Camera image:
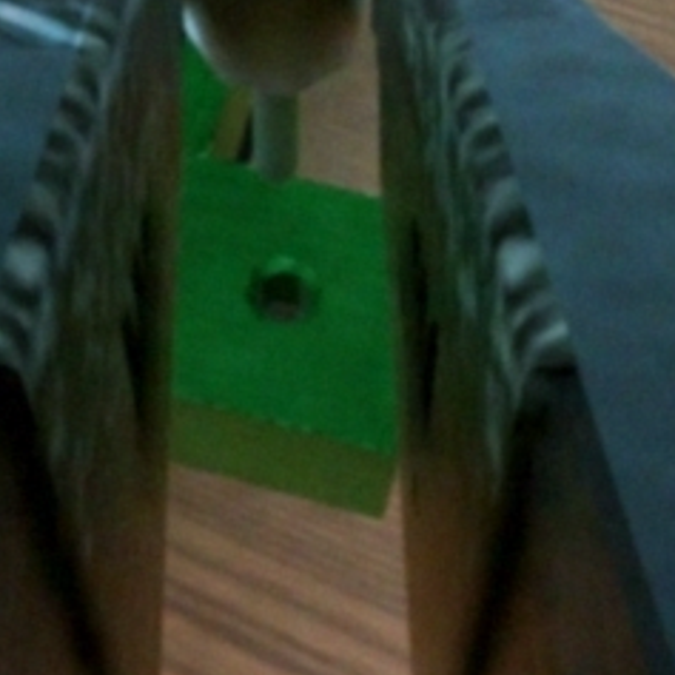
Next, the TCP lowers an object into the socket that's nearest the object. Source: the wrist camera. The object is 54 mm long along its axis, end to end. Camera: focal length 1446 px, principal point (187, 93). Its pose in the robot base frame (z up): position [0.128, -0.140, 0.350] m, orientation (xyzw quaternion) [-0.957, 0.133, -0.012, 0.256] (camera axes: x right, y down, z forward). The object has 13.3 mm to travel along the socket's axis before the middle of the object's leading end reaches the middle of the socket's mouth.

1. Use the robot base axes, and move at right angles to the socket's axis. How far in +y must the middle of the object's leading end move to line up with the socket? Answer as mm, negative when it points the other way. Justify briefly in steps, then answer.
Move right ≈ 1.0 mm, along [0.95, -0.32, 0.00]
Move away from the camera ≈ -7.1 mm, along [0.32, 0.95, 0.00]
y: 1.0 × -0.32 + -7.1 × 0.95 = -7.1 mm
Answer: -7.1
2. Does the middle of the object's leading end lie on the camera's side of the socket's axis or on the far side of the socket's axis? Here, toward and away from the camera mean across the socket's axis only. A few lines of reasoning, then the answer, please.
Bottom at (277, 179), socket at (283, 292)
Gap along the axis ≈ 13.3 mm
Pushed straight in, it lands at (276, 232)
Its miss has a component of 59.9 px away from the camera
Scale that way ≈ 8.49 px/mm
Offset = 59.9 / 8.49 = 7.1 mm
Answer: Far side
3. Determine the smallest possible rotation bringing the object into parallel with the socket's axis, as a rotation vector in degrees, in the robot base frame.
[-1, 1, 0]
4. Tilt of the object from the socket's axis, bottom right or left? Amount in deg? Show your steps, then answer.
Bottom at (277, 179)
30 mm back along its center line: (276, 30)
If it were straight, that would be at (281, 22)
The difference has a component of 4.5 px left
At about 11.9 px/mm, that's 4.5 / 11.9 = 0.4 mm
Its tail end leans asin(0.4 / 30) = 1° that way, so its bottom points right
Answer: 1° right
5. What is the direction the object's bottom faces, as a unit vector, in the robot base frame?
[0.02, 0.02, -1.00]
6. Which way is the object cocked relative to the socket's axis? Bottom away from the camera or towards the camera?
Away
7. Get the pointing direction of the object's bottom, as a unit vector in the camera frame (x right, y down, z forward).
[0.06, 0.47, 0.88]
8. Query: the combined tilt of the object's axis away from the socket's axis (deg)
2
